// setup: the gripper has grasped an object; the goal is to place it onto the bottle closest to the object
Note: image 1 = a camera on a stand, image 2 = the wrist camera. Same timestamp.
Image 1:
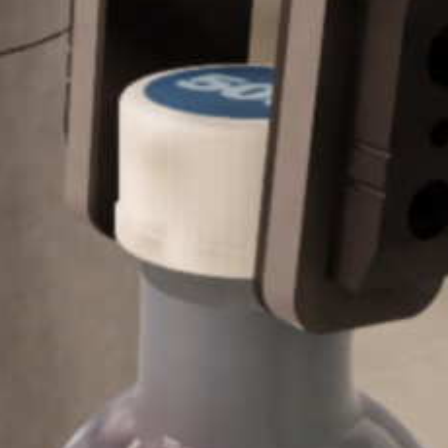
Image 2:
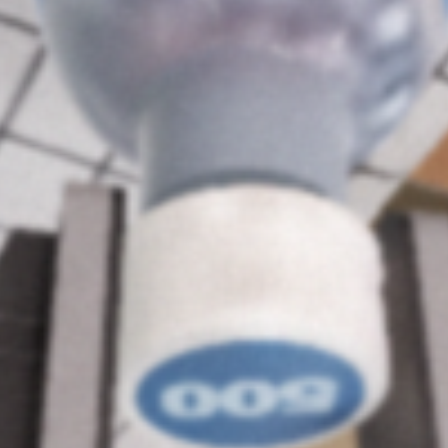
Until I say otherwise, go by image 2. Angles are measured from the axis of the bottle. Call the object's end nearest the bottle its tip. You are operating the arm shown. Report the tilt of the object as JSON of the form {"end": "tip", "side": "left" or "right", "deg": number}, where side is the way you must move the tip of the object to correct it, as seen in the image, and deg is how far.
{"end": "tip", "side": "right", "deg": 2.3}
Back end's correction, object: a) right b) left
b
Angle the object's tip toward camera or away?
away
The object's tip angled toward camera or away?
toward
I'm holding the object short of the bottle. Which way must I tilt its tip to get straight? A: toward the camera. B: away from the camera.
B
